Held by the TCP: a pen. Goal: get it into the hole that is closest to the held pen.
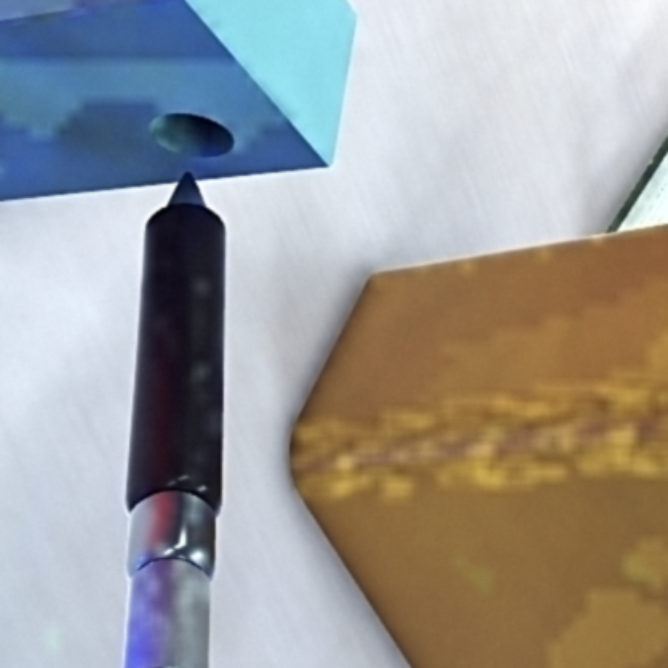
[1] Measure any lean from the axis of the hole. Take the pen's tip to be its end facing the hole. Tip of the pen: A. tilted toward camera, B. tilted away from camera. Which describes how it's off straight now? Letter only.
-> B

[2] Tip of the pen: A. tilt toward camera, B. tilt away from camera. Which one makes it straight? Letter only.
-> A

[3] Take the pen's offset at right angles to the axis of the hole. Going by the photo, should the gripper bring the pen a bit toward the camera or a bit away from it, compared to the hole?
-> A bit toward the camera, 9 mm.

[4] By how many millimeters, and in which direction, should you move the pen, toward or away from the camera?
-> 9 mm toward the camera

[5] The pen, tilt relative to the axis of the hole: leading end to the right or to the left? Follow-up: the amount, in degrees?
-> 6.6° left

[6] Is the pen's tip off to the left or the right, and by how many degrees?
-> The left, 6.6°

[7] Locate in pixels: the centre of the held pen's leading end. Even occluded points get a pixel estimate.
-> [187, 174]

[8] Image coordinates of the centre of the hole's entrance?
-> [191, 135]

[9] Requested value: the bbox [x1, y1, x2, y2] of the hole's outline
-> [149, 113, 233, 157]

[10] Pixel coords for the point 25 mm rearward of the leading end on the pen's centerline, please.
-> [181, 318]

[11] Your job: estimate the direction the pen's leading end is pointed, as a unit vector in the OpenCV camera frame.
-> [-0.08, -0.58, 0.81]

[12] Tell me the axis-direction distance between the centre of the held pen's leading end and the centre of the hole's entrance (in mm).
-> 1

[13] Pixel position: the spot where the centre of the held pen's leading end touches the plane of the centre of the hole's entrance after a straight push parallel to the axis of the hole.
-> [189, 169]
